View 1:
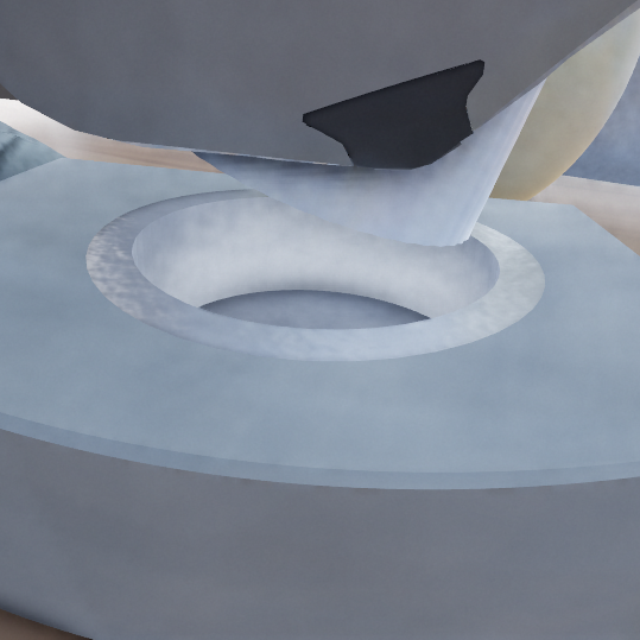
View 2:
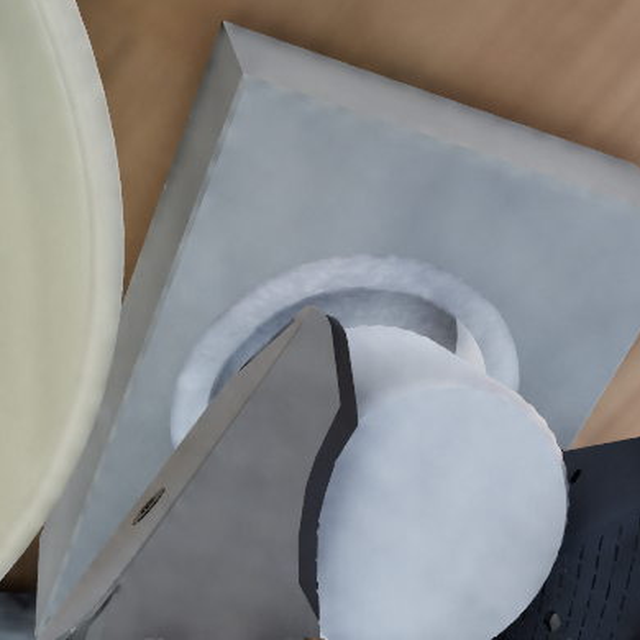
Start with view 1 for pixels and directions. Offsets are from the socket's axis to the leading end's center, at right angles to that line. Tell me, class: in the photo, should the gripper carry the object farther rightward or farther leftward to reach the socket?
It should carry it farther rightward.
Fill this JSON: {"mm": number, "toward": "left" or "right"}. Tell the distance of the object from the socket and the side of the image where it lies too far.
{"mm": 1, "toward": "left"}
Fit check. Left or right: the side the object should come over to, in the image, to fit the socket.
Right
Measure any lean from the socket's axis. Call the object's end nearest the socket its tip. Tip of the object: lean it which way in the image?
Right
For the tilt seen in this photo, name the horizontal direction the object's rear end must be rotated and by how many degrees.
Left, 18°
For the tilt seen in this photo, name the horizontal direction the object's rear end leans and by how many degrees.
Right, 18°
